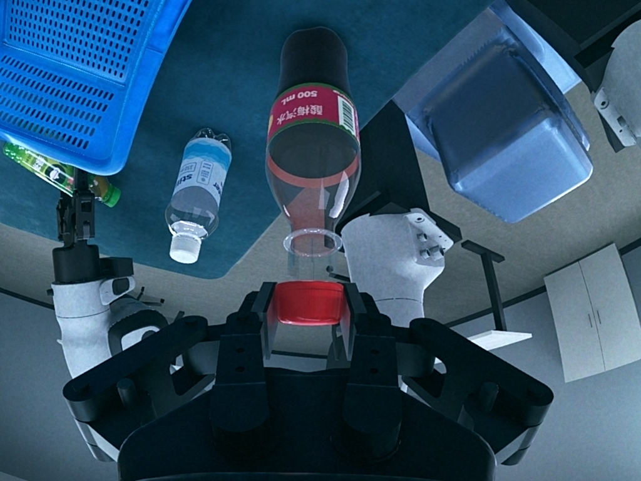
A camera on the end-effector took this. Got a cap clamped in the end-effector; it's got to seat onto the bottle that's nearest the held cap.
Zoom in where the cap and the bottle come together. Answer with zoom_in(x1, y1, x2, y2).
zoom_in(230, 170, 390, 330)
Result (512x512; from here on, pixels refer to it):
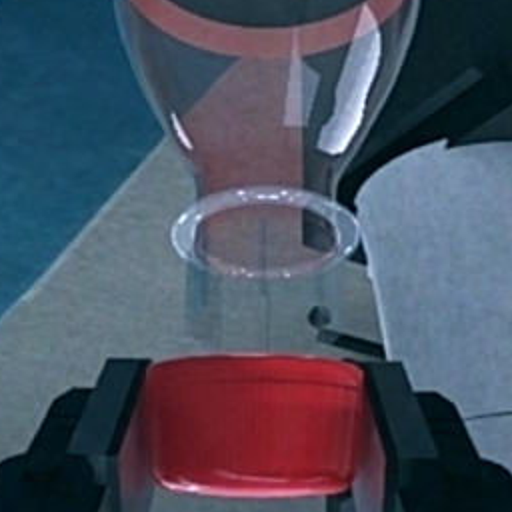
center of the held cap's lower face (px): [254, 370]
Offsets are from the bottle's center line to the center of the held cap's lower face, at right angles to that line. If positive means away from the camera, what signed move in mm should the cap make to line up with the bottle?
+12 mm
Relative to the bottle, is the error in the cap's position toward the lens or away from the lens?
Toward the lens
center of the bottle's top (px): [266, 330]
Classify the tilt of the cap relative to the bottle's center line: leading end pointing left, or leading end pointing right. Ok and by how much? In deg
right, 0.5°
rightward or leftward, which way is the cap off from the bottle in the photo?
leftward
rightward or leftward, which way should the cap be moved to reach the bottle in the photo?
rightward
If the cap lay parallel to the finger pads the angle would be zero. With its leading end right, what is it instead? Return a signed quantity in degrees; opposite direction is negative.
0.0
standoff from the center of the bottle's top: 12 mm
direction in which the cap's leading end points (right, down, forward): [0.00, -0.96, 0.28]
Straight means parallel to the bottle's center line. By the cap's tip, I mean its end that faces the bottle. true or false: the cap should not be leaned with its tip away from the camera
false
